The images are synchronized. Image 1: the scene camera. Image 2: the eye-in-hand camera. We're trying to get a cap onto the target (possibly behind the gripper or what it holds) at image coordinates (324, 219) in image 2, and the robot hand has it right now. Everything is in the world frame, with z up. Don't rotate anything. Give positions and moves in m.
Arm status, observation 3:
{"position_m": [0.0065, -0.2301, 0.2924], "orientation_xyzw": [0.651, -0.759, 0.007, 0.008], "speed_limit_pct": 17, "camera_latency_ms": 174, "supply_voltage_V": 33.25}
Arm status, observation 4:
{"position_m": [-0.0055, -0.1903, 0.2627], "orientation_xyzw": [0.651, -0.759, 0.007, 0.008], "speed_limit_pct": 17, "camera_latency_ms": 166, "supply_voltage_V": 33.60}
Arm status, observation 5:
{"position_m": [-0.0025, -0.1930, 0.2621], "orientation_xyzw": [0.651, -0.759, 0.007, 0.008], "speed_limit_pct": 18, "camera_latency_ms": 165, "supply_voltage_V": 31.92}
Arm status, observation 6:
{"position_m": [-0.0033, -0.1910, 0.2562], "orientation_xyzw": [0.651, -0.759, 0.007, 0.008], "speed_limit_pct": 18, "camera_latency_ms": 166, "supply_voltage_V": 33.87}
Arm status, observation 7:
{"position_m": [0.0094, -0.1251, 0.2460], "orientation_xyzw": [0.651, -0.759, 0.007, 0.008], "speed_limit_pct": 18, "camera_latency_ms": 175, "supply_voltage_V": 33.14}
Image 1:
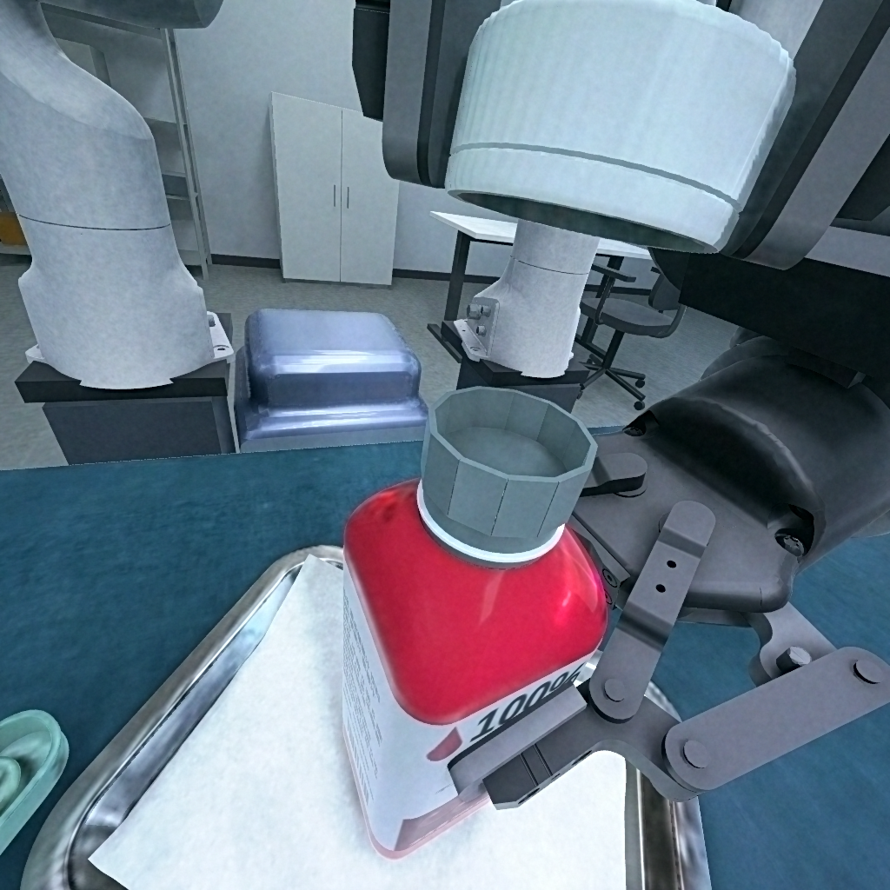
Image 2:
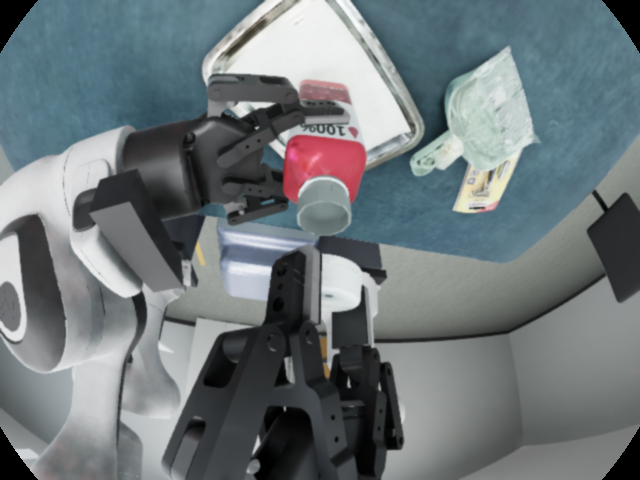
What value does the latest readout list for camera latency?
175 ms

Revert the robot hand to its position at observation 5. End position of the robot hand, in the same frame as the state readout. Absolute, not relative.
[-0.0025, -0.1930, 0.2621]
